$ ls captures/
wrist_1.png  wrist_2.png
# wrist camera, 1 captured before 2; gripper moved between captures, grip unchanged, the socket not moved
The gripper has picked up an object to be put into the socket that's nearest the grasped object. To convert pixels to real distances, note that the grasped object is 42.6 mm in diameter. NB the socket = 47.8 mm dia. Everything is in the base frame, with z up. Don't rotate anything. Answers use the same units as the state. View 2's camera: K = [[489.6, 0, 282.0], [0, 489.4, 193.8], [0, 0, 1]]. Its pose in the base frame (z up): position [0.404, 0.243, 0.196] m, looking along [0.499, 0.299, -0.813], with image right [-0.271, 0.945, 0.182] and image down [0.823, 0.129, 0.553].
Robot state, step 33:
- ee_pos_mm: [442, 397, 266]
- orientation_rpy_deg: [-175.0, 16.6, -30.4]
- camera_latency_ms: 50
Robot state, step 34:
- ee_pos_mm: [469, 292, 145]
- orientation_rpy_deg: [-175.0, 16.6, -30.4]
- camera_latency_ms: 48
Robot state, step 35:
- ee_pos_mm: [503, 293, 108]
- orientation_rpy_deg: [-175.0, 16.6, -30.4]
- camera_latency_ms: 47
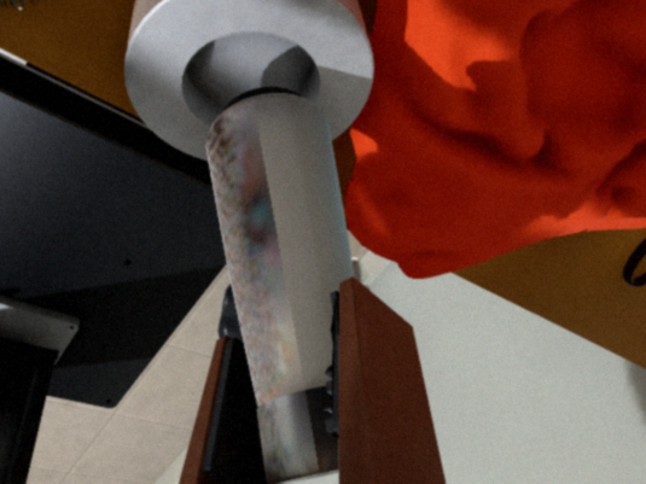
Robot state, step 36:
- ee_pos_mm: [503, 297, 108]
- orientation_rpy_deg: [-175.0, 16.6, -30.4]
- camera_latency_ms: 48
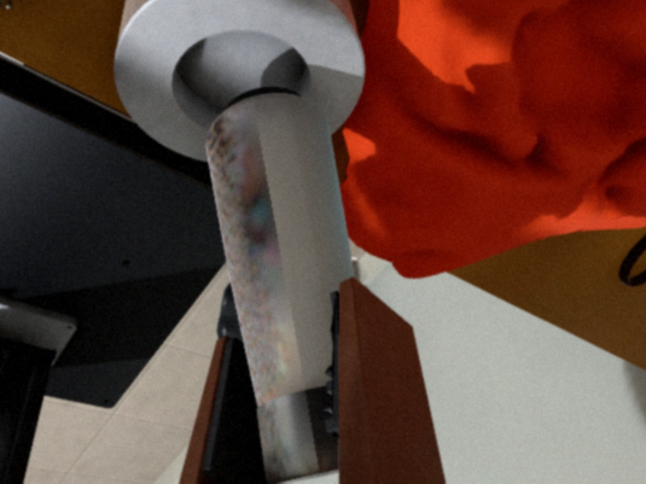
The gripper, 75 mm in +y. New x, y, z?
[503, 372, 108]
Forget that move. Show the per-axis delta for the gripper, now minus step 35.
[0, 4, 0]
